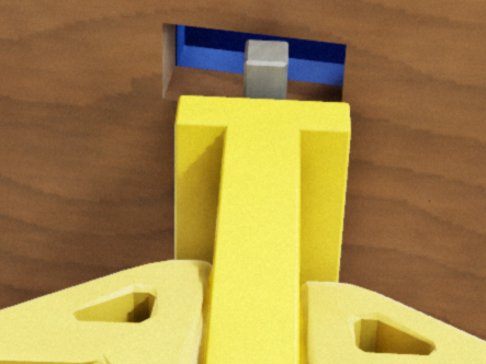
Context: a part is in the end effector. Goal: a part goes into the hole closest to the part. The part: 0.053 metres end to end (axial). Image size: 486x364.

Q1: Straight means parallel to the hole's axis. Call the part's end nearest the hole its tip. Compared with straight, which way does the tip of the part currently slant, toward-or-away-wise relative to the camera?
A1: Away from the camera
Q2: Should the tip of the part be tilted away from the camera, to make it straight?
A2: No
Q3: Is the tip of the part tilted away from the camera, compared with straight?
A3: Yes
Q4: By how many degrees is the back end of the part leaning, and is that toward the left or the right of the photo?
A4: 7°, toward the right.
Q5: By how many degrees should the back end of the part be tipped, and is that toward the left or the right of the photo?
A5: 7°, toward the left.
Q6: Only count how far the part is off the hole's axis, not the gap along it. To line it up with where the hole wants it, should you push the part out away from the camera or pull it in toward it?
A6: Pull in
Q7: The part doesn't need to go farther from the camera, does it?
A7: No, it doesn't.
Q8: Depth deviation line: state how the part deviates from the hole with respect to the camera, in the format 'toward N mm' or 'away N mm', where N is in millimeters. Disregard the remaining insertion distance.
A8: away 1 mm
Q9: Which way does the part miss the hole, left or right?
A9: right
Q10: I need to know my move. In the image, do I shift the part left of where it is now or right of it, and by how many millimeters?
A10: Left of it, 2 mm
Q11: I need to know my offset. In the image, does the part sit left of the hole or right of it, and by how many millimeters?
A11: Right of it, 2 mm
